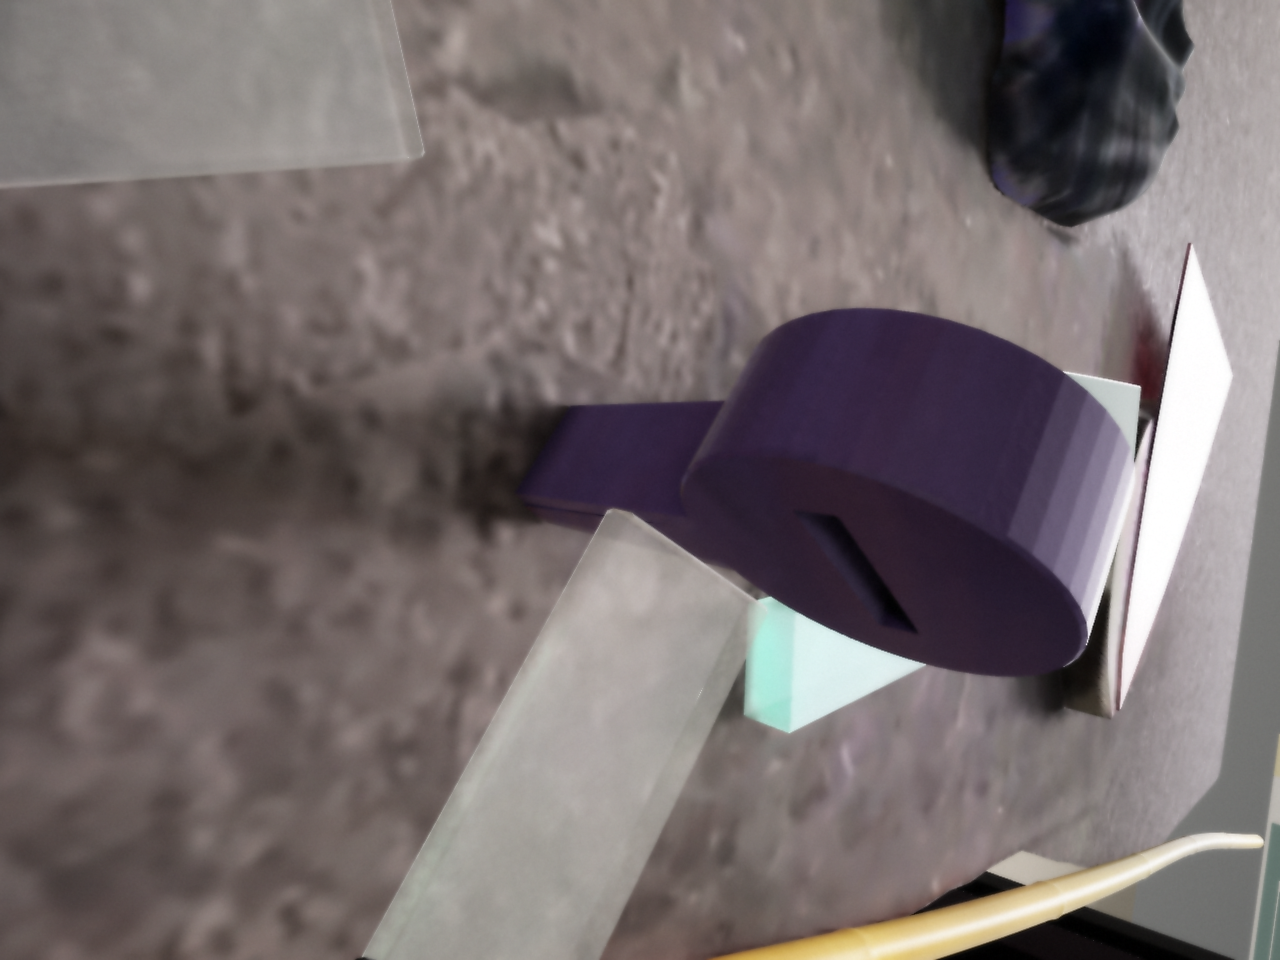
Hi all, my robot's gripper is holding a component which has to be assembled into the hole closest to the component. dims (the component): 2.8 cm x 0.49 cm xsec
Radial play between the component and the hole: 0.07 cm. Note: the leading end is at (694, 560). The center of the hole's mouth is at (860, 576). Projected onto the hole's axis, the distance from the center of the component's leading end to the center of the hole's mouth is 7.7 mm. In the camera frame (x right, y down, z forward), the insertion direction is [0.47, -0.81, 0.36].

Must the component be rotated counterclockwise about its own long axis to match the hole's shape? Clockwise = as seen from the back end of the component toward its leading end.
no

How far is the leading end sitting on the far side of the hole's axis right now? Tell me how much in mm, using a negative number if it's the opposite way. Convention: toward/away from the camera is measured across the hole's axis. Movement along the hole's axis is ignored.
0.6

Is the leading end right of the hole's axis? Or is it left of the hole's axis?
left

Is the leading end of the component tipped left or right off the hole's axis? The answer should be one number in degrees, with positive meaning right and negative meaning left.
1

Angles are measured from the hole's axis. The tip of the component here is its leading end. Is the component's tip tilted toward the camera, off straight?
Yes.

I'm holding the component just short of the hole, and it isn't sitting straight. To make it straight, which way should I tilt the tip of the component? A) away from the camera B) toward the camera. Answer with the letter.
A
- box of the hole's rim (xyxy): [792, 509, 920, 634]
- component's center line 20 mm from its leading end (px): (621, 701)
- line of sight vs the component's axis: 81°
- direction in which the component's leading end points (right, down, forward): [0.47, -0.86, 0.21]
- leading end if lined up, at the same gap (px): (837, 629)
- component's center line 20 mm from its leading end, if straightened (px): (621, 699)
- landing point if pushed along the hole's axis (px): (719, 511)
